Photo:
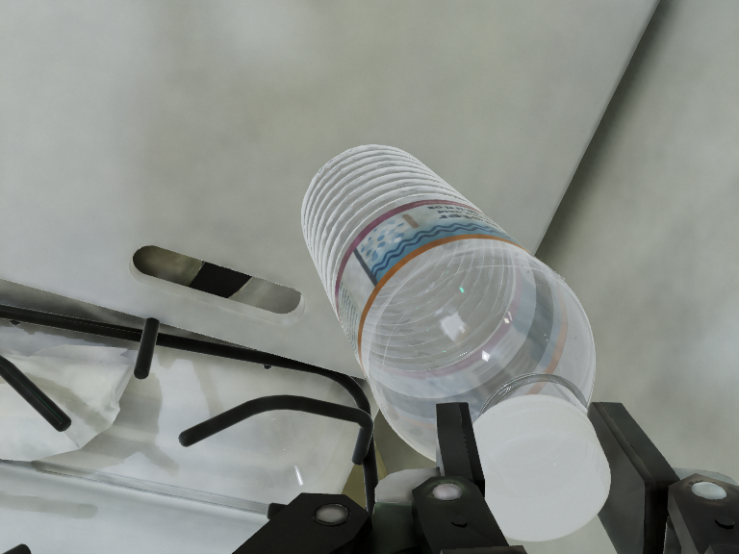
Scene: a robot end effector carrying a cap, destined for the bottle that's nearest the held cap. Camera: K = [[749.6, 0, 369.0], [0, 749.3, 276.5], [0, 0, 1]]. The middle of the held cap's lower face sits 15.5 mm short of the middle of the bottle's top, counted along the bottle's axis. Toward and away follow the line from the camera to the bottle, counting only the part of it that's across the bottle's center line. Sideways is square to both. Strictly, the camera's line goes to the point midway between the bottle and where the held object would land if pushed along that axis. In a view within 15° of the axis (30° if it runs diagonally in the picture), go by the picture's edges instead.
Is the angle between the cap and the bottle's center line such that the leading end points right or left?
right
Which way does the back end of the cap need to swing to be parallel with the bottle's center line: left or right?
right
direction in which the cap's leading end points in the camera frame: [-0.02, -0.41, 0.91]
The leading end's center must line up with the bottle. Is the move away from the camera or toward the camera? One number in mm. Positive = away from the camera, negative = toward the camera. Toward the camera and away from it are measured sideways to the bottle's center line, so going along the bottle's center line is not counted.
9.5
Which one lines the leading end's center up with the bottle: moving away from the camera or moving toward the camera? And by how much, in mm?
9.5 mm away
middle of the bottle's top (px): (534, 429)
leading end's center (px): (528, 451)
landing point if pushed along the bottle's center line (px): (501, 413)
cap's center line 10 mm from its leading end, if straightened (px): (549, 480)
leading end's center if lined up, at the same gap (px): (564, 467)
